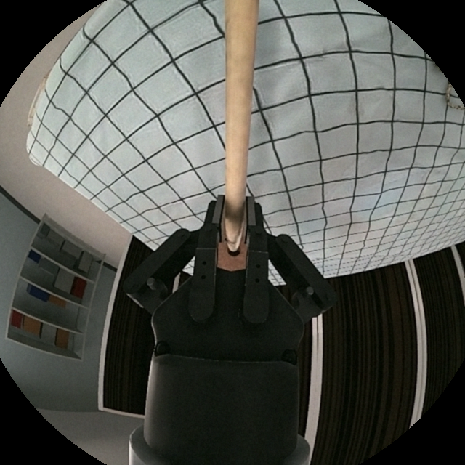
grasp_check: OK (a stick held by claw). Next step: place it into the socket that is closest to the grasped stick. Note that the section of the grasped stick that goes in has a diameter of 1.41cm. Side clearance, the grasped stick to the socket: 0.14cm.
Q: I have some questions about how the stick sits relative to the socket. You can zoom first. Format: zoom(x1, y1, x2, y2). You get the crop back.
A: zoom(200, 190, 300, 290)
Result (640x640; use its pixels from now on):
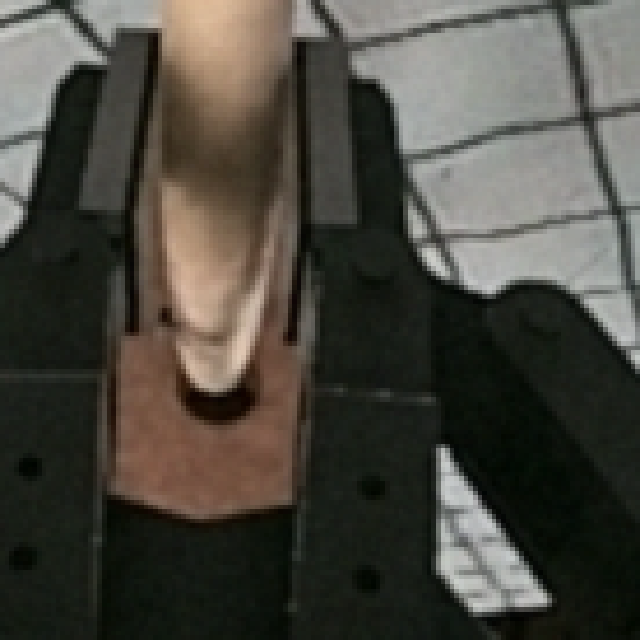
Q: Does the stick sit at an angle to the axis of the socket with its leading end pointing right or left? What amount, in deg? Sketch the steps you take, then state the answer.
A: Leading end at (214,368)
50 mm back along its center line: (221,191)
If it were straight, that would be at (212,210)
The difference has a component of 10.1 px right
At about 6.71 px/mm, that's 10.1 / 6.71 = 1.5 mm
Its back end leans asin(1.5 / 50) = 2° that way, so its leading end points left
Answer: 2° left
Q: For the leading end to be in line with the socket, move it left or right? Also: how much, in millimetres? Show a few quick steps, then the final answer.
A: Leading end at (214,368), socket at (218,385)
Gap along the axis ≈ 11.5 mm
Pushed straight in, it lands at (215,395)
Its miss has a component of 3.5 px left
Scale that way ≈ 5.16 px/mm
Offset = 3.5 / 5.16 = 0.7 mm
Answer: 0.7 mm right
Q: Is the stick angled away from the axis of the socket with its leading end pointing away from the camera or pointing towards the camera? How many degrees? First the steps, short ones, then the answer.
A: Leading end at (214,368)
50 mm back along its center line: (221,191)
If it were straight, that would be at (212,210)
The difference has a component of 19.5 px away from the camera
At about 5.48 px/mm, that's 19.5 / 5.48 = 3.6 mm
Its back end leans asin(3.6 / 50) = 4° that way, so its leading end points towards the camera
Answer: 4° towards
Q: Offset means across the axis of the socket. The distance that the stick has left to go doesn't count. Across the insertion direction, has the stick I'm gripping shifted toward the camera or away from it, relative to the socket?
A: It has shifted toward the camera.
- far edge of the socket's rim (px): (218,346)
